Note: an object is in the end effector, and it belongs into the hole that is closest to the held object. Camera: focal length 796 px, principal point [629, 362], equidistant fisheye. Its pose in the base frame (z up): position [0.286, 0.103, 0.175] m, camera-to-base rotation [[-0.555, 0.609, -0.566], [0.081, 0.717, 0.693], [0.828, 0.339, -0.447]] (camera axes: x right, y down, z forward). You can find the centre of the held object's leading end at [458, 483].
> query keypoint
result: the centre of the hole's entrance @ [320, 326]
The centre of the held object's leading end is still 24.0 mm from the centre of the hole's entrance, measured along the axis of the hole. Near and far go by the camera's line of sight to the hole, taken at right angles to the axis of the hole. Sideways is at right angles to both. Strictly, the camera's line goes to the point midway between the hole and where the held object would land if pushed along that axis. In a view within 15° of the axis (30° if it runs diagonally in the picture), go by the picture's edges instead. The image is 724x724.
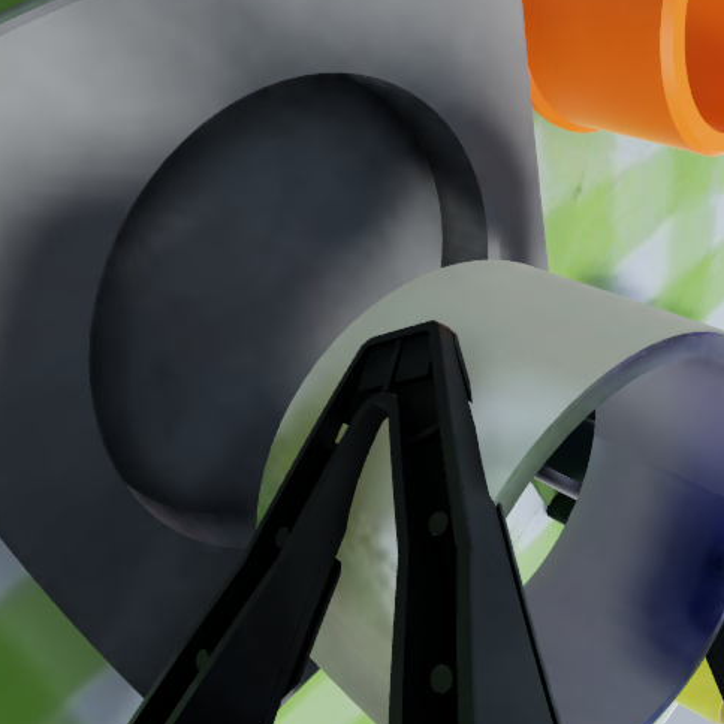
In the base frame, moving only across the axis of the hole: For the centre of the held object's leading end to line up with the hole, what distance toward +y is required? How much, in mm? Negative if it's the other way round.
-29.9
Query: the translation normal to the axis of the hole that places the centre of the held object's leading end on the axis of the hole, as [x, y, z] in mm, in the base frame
[1.3, -29.9, 0.0]
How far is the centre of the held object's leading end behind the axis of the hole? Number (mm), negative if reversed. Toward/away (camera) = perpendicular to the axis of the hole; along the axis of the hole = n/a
27.3
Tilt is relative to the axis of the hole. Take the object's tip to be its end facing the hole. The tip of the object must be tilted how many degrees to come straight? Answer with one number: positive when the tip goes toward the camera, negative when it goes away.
+8°
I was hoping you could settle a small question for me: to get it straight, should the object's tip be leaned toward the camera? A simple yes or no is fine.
Yes
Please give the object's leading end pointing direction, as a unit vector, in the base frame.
[-0.08, 0.12, -0.99]
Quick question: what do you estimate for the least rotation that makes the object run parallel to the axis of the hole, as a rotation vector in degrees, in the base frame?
[-7, -5, 0]
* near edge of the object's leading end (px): [291, 396]
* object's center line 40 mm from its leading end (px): [622, 582]
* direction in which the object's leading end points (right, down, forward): [-0.77, -0.30, 0.57]
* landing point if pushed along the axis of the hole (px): [374, 432]
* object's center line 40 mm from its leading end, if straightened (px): [638, 583]
